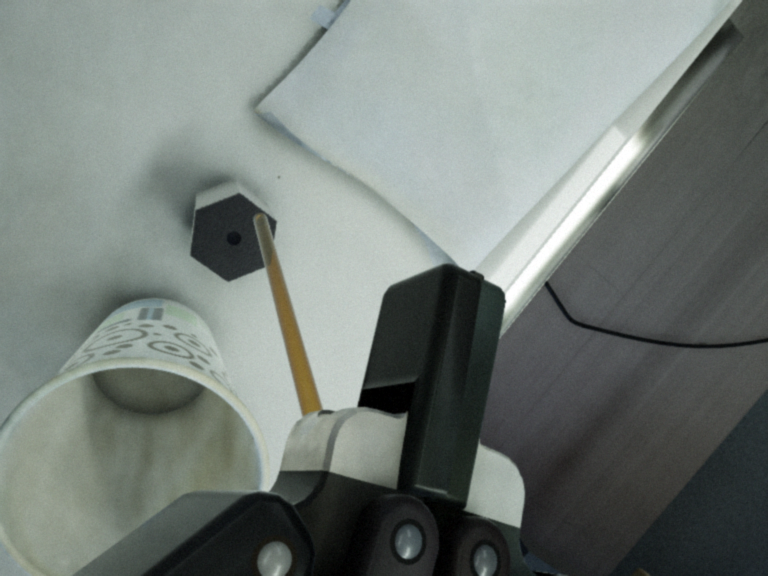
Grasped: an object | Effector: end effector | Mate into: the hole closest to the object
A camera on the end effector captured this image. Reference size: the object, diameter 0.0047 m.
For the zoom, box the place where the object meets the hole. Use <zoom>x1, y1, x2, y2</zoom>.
<zoom>160, 130, 300, 270</zoom>
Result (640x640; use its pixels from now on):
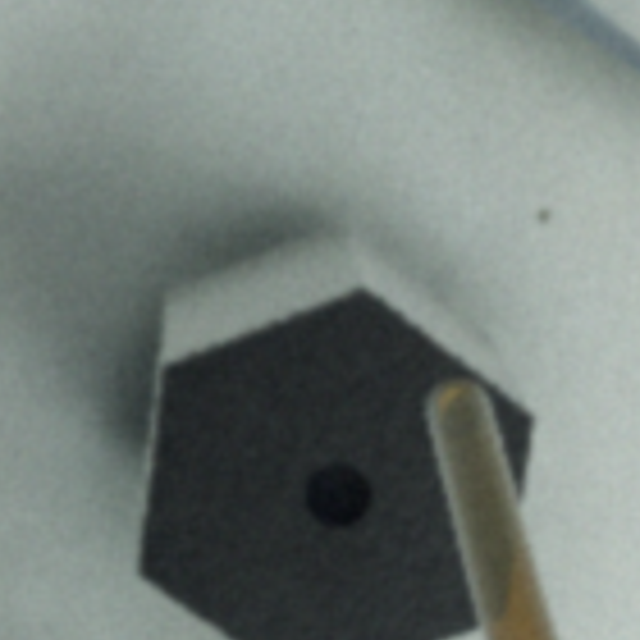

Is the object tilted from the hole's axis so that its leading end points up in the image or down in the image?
up

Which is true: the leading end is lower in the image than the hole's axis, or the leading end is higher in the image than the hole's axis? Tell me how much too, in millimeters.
higher, 15.0 mm

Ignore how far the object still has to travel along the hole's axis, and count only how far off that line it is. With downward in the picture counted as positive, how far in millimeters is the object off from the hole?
-15.0 mm

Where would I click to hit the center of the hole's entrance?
x=337, y=495

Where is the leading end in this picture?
x=457, y=404

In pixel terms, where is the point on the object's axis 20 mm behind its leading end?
x=485, y=508

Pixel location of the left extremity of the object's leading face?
x=425, y=405

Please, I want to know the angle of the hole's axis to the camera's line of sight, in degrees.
12°

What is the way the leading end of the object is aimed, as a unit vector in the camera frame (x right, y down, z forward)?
[-0.26, -0.46, 0.85]

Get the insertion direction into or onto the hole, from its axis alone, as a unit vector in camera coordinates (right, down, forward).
[-0.24, -0.27, 0.93]

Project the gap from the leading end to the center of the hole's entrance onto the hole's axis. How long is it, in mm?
Unclear when looking along the axis: probably 23 to 53 mm. A look from the side would help.

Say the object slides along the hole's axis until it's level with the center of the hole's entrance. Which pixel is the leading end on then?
x=423, y=325

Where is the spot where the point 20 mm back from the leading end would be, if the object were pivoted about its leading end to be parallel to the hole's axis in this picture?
x=478, y=453

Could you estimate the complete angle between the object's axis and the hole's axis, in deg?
12°
